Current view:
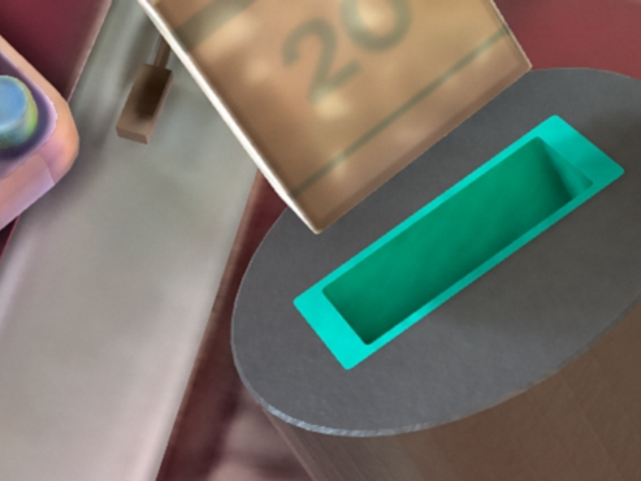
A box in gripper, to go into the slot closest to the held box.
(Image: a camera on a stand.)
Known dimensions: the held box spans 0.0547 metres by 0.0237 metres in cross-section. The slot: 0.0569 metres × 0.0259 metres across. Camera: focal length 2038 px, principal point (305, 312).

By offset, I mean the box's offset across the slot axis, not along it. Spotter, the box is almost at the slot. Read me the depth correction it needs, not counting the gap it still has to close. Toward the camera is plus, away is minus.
+7 mm
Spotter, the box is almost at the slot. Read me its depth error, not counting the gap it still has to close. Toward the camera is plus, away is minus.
-7 mm
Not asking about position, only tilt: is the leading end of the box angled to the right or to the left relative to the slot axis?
right
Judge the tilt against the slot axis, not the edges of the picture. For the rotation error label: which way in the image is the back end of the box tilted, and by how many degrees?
Left, 3°
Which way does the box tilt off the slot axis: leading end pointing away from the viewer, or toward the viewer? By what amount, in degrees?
3° toward
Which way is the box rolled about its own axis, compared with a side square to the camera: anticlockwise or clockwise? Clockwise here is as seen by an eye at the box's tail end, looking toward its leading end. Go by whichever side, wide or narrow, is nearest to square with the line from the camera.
anticlockwise
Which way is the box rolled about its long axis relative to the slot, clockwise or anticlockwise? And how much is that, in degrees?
1° anticlockwise
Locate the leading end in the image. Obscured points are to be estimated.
(402, 131)
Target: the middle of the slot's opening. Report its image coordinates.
(454, 238)
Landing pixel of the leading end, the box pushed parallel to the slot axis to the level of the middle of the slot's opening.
(453, 216)
